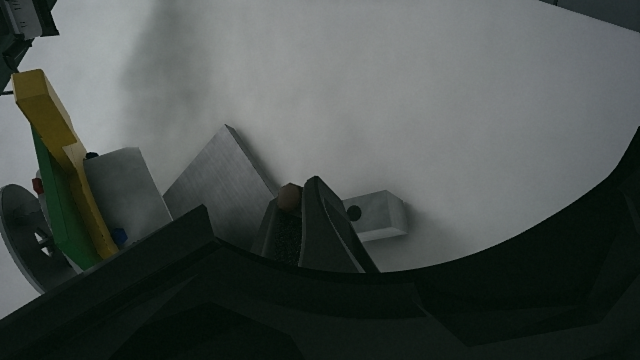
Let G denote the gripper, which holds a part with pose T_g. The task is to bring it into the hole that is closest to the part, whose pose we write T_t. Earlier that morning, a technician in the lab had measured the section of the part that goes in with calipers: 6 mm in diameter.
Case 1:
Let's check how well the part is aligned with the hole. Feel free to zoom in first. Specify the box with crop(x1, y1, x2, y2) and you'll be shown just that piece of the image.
crop(300, 170, 400, 270)
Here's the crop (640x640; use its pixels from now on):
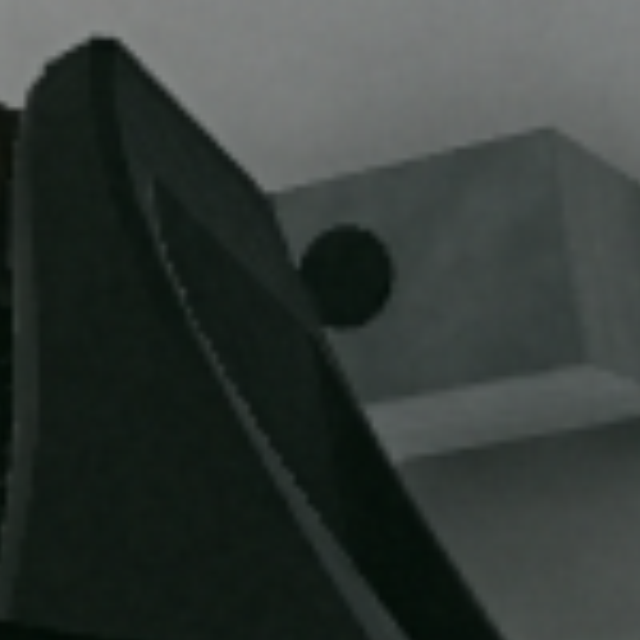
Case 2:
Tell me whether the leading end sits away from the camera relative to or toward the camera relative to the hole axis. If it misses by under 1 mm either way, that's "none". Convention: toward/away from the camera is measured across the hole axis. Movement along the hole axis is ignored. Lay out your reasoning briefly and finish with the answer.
Leading end at (315, 322), hole at (344, 277)
Gap along the axis ≈ 7.8 mm
Pushed straight in, it lands at (352, 334)
Its miss has a component of 25.3 px toward the camera
Scale that way ≈ 10.32 px/mm
Offset = 25.3 / 10.32 = 2.5 mm
So: Toward
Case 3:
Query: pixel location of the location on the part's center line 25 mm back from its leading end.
(180, 271)
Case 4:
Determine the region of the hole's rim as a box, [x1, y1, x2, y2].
[296, 225, 394, 330]
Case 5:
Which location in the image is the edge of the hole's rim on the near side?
(391, 293)
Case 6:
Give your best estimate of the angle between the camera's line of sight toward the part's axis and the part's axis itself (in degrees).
26
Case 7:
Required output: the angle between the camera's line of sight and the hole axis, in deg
25
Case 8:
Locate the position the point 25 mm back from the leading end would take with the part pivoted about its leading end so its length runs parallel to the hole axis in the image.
(178, 277)
